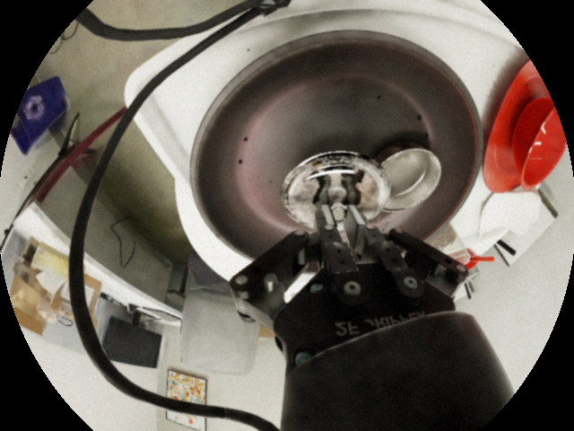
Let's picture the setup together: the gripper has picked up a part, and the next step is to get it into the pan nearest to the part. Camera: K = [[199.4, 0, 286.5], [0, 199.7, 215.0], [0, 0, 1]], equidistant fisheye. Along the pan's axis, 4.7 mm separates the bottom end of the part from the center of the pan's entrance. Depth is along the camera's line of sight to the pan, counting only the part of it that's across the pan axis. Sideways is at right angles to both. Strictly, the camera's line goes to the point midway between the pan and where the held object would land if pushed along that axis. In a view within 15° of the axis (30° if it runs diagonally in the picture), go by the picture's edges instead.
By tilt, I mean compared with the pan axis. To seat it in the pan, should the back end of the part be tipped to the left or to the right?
right
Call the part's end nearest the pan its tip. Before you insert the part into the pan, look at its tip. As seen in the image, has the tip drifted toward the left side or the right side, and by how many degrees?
The right side, 4 degrees
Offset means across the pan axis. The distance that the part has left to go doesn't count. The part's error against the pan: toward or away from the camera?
Toward
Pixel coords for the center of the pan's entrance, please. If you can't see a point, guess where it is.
(354, 211)
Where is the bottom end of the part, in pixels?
(336, 197)
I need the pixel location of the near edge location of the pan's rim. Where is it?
(300, 47)
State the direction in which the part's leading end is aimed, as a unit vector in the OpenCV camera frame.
[0.07, -0.78, 0.63]
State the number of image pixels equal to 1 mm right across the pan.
1.0
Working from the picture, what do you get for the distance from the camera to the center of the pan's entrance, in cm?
20.0 cm
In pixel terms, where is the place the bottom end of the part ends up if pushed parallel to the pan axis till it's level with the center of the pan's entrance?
(335, 194)
